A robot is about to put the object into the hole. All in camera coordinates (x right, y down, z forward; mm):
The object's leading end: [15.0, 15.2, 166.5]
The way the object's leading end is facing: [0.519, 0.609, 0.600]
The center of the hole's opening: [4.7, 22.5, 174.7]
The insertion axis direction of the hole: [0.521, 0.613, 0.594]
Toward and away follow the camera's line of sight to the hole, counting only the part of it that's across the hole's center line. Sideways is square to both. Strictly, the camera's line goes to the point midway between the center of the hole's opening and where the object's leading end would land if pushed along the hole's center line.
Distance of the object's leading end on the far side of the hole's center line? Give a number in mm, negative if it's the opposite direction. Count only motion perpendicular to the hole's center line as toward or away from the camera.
-7.8
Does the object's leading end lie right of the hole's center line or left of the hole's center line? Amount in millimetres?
Right, 12.2 mm
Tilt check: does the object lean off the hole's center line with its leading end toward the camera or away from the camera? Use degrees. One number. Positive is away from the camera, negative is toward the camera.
0
